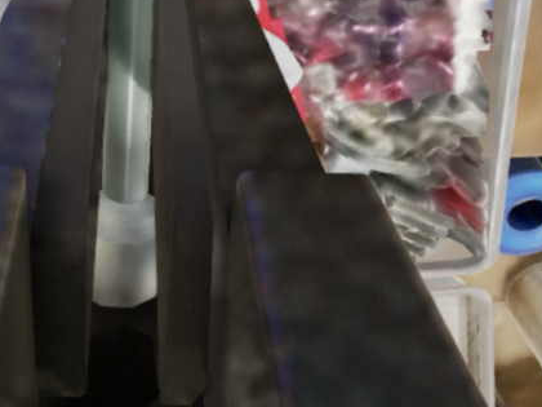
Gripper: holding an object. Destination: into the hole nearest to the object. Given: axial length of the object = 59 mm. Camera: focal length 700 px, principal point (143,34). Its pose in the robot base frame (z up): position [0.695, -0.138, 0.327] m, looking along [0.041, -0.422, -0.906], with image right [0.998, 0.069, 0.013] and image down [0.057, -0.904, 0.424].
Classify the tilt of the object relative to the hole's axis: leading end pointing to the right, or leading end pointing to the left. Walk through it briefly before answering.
Leading end at (117,286)
30 mm back along its center line: (132,49)
If it were straight, that would be at (87,61)
The difference has a component of 47.4 px to the right
At about 9.79 px/mm, that's 47.4 / 9.79 = 4.8 mm
Its back end leans asin(4.8 / 30) = 9° that way, so its leading end points to the left
Final answer: Left
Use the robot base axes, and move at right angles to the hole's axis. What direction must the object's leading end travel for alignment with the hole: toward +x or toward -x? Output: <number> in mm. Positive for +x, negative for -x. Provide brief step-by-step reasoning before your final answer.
Move to the right ≈ -3.0 mm, along [0.98, 0.15, -0.14]
Move away from the viewer ≈ -6.4 mm, along [-0.14, -0.02, -0.99]
x: -3.0 × 0.98 + -6.4 × -0.14 = -2.0 mm
Final answer: -2.0
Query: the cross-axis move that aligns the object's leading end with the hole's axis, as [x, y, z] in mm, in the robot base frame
[-2.0, -0.3, 6.8]
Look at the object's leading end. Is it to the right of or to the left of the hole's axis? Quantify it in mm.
3.0 mm right
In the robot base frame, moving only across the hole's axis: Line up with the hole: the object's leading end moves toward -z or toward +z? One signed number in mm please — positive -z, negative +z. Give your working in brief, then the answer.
Move to the right ≈ -3.0 mm, along [0.98, 0.15, -0.14]
Move away from the viewer ≈ -6.4 mm, along [-0.14, -0.02, -0.99]
z: -3.0 × -0.14 + -6.4 × -0.99 = 6.8 mm
Final answer: -6.8
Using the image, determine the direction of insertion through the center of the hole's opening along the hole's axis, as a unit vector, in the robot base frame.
[0.15, -0.99, 0.00]
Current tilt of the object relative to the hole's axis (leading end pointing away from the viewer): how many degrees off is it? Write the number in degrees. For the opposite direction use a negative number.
-4
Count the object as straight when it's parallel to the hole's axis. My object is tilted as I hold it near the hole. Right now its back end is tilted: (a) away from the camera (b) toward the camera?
a
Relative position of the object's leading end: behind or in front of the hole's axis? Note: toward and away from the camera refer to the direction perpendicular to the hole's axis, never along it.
Behind
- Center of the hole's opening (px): (103,372)
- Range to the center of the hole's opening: 8.8 cm
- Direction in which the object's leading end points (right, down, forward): [-0.07, 0.94, 0.34]
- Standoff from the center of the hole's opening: 6.0 mm
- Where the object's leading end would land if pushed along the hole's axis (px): (122,323)
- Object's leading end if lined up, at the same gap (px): (97,334)
